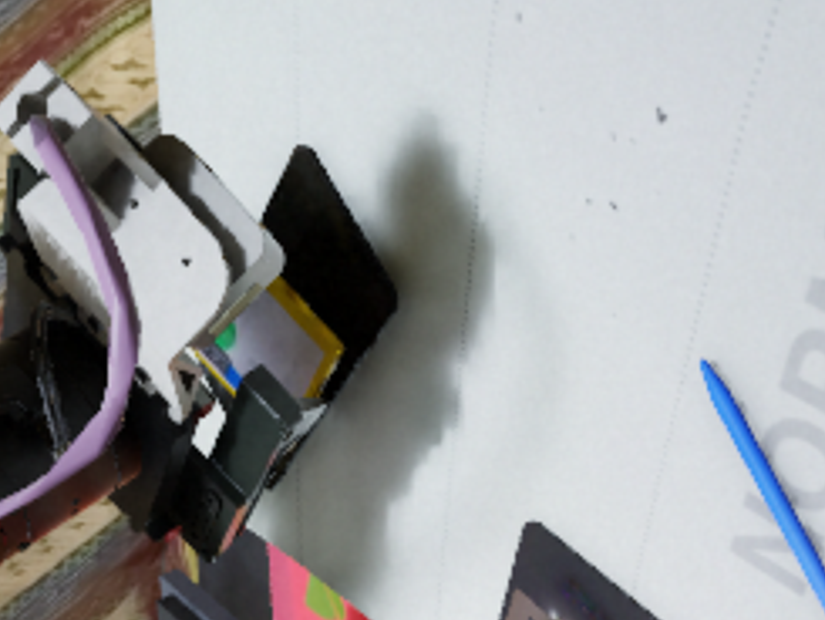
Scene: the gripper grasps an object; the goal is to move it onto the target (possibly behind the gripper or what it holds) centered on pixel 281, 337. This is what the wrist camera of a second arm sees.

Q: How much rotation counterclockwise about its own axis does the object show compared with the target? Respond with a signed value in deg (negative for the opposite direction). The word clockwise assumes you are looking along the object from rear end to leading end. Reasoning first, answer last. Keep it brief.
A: Across its leading end, its midline runs from (207, 281) to (317, 401)
Matched to the target, that would run from (208, 279) to (317, 402)
So it's rolled about 2° counterclockwise
=> 2

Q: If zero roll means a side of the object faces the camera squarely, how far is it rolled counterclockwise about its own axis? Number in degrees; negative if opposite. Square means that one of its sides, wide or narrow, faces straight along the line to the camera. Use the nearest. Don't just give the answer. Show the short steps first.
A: Across its leading end, its midline runs from (207, 281) to (317, 401)
Square to the camera, that would run from (216, 268) to (308, 411)
So it's rolled about 19° counterclockwise
=> 19

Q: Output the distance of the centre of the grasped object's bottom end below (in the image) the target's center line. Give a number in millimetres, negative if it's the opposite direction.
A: -0.1

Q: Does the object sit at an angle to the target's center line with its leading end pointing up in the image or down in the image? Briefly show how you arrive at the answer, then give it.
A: Leading end at (263, 341)
10 mm back along its center line: (245, 352)
If it were straight, that would be at (243, 347)
The difference has a component of 6.1 px down in the image
At about 2.63 px/mm, that's 6.1 / 2.63 = 2.3 mm
Its rear end leans asin(2.3 / 10) = 13° that way, so its leading end points up in the image
=> Up

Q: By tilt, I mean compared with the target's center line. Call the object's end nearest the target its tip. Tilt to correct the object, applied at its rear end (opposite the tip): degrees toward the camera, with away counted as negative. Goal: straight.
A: -2°

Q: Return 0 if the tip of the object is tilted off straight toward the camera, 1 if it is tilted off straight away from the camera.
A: 1

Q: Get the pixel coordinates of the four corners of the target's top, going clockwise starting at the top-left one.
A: (297, 134), (398, 303), (269, 493), (190, 362)

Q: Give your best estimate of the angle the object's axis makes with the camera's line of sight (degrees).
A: 57 degrees

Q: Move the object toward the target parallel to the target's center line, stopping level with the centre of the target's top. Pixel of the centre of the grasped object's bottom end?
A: (288, 334)
